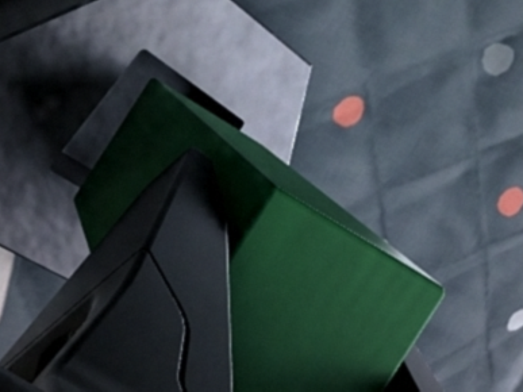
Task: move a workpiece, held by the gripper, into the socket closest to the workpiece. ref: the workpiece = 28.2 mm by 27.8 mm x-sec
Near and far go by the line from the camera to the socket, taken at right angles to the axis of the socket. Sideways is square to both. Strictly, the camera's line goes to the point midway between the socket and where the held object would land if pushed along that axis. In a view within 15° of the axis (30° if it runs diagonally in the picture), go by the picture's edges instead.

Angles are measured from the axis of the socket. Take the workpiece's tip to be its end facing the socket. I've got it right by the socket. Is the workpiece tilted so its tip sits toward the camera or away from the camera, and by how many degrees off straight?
Tip away from the camera, 12°
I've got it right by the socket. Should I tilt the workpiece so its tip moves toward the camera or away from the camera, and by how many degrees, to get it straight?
Tip toward the camera, 12°
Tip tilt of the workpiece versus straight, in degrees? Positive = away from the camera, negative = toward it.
+12°
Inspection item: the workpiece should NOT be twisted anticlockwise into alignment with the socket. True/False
True
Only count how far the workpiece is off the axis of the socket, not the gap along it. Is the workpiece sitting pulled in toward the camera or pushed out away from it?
Pushed out away from the camera, 3.8 mm.
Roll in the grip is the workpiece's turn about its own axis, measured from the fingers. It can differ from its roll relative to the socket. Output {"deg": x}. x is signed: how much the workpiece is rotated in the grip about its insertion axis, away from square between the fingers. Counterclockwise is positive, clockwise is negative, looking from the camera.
{"deg": 6}
